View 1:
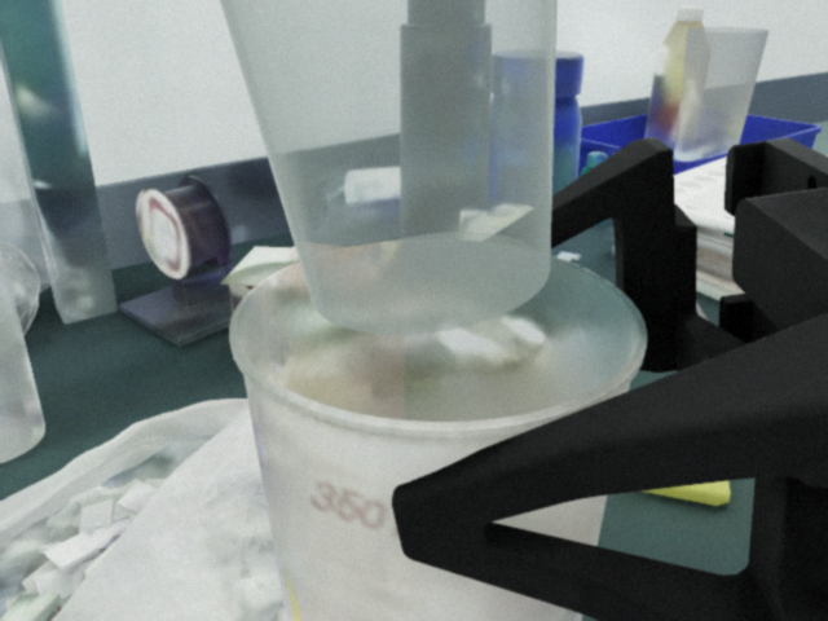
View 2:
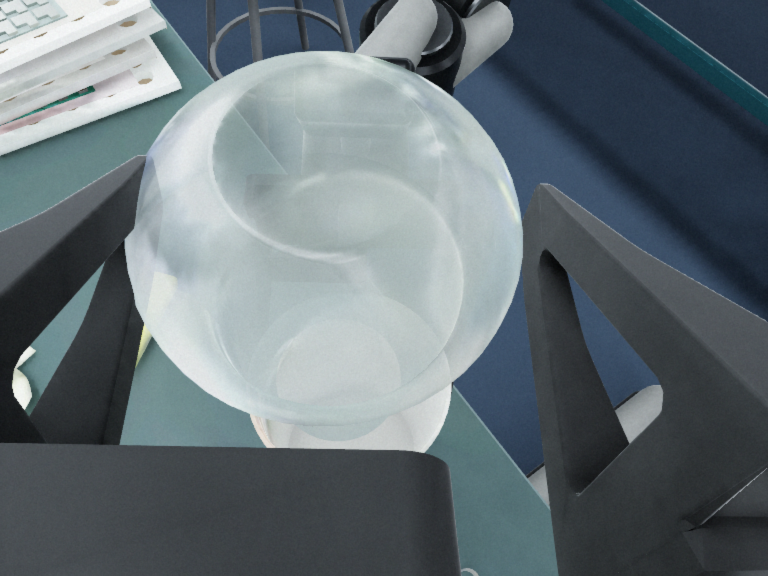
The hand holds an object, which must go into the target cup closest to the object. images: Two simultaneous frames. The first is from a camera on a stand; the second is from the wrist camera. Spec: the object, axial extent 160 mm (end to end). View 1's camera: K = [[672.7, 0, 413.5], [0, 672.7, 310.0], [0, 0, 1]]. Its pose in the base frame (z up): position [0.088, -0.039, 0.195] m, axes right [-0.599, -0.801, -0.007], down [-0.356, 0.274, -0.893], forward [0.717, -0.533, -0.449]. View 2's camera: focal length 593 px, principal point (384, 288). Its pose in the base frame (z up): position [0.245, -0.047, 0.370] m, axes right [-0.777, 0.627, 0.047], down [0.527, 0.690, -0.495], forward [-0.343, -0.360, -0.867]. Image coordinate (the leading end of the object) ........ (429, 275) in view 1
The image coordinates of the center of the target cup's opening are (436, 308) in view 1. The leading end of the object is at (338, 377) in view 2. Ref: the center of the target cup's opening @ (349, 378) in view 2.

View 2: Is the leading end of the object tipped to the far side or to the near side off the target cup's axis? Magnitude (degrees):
Far side, 7°

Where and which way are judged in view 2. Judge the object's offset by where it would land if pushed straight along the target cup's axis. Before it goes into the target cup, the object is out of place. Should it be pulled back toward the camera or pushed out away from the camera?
Pushed out

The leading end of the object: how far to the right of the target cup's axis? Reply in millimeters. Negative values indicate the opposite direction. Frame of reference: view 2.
-4

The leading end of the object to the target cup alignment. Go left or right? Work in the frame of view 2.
Right

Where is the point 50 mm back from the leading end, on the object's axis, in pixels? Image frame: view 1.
(395, 31)

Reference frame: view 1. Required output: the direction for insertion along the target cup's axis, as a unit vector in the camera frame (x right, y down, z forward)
[0.01, 0.89, 0.45]

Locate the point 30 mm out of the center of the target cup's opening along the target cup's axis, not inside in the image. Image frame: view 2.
(349, 350)

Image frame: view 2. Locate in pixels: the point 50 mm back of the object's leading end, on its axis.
(336, 342)

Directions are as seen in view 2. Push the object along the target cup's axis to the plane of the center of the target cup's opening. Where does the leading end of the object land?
(339, 382)

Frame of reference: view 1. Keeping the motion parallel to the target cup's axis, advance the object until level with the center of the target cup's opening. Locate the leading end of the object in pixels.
(428, 299)
